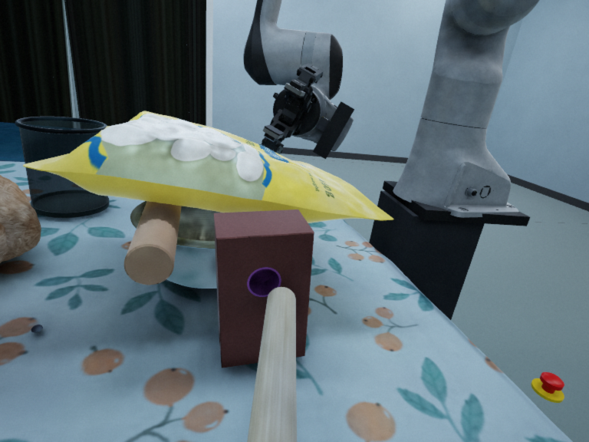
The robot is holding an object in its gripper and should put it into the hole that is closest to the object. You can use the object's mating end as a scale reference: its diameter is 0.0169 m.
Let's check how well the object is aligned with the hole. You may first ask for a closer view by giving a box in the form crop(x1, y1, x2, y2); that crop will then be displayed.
crop(200, 250, 330, 380)
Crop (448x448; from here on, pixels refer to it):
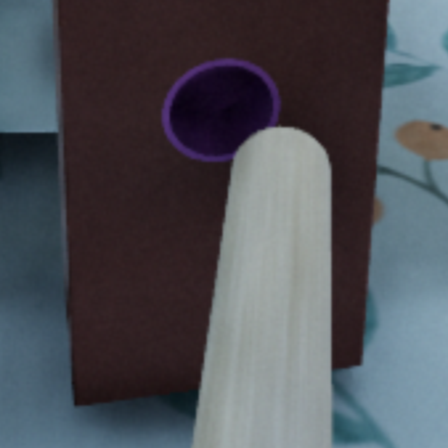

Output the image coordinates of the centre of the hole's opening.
(221,111)

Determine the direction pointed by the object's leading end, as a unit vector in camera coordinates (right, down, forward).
[0.00, -0.29, 0.96]

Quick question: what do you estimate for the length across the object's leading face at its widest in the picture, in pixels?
98 px

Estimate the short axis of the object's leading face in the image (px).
88 px

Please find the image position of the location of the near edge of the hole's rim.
(207,68)

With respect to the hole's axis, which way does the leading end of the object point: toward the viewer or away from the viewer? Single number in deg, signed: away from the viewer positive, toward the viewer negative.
10

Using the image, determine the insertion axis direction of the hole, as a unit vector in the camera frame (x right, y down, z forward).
[-0.24, -0.38, 0.89]

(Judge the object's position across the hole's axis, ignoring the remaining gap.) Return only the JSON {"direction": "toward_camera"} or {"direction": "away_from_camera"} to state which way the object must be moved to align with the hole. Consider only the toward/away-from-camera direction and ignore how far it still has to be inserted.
{"direction": "toward_camera"}

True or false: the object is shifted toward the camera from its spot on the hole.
False

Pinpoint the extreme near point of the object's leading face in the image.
(268,125)

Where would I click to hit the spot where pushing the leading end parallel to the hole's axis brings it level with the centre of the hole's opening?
(265,125)

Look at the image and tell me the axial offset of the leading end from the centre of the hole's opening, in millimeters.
14 mm

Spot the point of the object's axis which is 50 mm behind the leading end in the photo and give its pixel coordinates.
(269,354)

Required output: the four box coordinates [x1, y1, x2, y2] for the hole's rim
[169, 65, 273, 155]

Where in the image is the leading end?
(281,169)

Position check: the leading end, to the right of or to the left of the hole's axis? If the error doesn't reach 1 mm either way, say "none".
Right

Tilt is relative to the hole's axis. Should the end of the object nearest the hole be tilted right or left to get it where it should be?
left

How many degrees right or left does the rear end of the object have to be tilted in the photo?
12° right.
